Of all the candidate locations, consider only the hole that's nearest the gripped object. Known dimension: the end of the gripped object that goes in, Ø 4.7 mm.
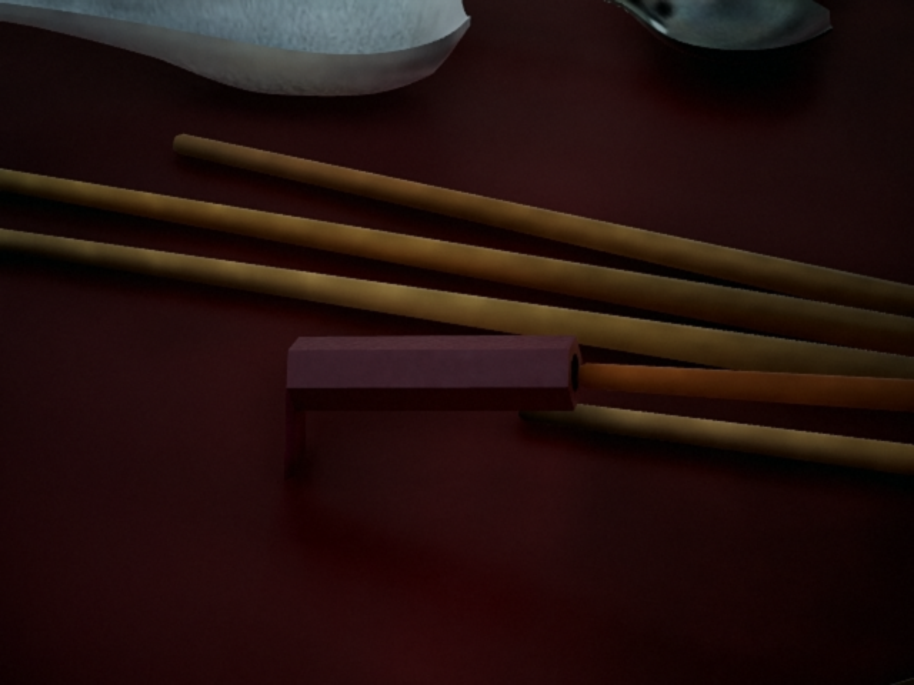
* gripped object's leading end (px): (579, 375)
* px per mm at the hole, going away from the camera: 1.2
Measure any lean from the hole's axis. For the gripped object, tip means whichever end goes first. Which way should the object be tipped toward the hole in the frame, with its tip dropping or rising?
dropping
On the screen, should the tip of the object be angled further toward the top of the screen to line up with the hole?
No
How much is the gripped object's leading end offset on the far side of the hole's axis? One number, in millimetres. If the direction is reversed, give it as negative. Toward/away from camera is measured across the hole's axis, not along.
0.4
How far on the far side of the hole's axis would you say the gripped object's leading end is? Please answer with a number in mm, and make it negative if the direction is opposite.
0.4
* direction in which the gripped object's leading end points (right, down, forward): [-0.96, -0.06, 0.27]
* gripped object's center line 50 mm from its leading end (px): (886, 394)
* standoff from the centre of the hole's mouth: 0.7 mm
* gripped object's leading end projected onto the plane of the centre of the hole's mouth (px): (575, 375)
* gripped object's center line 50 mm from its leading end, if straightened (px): (887, 374)
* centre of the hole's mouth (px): (575, 372)
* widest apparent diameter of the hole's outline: 39 px
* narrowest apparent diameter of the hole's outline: 8 px
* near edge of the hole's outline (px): (571, 372)
